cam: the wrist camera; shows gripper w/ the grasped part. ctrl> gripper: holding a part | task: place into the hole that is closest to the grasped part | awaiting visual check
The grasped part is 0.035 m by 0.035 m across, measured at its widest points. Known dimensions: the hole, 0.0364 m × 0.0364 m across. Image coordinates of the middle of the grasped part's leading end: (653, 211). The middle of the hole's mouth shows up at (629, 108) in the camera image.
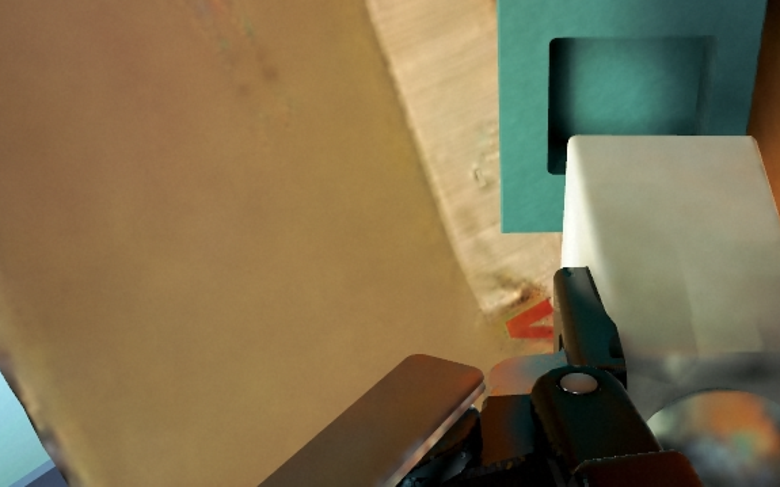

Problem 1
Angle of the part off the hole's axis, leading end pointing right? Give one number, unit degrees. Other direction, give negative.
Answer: -1
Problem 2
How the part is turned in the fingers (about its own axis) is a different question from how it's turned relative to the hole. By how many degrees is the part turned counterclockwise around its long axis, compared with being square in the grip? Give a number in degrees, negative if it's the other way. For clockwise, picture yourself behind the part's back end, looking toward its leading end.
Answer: -1
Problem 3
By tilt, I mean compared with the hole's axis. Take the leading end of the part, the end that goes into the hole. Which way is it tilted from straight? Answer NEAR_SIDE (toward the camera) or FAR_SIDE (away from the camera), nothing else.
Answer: FAR_SIDE
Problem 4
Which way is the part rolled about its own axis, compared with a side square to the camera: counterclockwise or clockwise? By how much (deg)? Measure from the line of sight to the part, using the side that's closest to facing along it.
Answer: Clockwise, 17°
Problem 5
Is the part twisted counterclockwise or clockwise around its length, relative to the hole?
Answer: Clockwise
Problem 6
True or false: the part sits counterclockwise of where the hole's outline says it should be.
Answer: False.
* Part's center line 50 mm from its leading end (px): (700, 396)
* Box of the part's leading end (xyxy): [559, 132, 756, 283]
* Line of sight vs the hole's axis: 34°
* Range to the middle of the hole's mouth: 22.8 cm
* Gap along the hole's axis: 0.0372 m
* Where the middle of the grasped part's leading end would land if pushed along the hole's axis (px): (632, 107)
